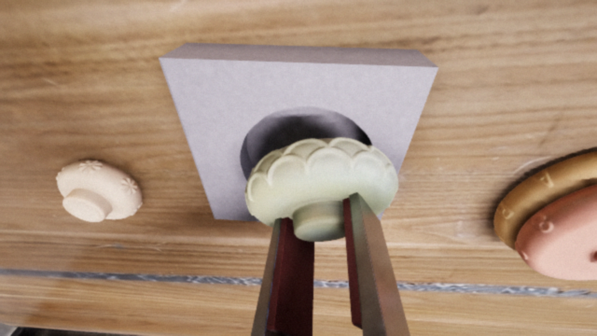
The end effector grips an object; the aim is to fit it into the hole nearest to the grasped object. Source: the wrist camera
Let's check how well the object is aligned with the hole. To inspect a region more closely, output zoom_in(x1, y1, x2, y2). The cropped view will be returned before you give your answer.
zoom_in(170, 0, 470, 300)
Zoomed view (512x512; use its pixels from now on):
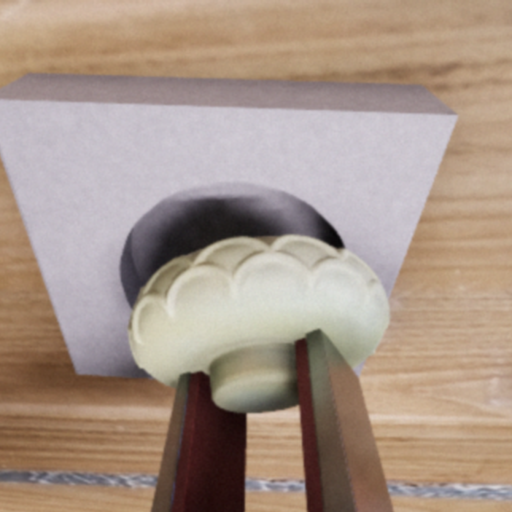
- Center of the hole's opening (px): x=233, y=288
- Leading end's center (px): x=252, y=304
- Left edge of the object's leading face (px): x=141, y=312
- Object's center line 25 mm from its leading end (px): x=264, y=391
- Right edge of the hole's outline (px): x=348, y=293
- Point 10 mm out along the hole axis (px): x=231, y=311
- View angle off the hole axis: 40 deg
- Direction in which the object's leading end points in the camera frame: [-0.06, -0.83, 0.55]
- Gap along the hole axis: 8.9 mm
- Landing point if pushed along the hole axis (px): x=253, y=284
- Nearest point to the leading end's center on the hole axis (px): x=231, y=308
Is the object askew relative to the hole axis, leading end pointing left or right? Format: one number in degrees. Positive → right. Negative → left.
-8
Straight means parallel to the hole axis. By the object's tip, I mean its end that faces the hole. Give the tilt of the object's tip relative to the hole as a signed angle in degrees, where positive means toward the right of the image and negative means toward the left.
-8°
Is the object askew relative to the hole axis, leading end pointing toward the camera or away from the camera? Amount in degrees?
Toward, 17 deg
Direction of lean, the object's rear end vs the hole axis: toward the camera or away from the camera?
Away
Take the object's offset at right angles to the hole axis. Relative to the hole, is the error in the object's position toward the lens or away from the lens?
Toward the lens
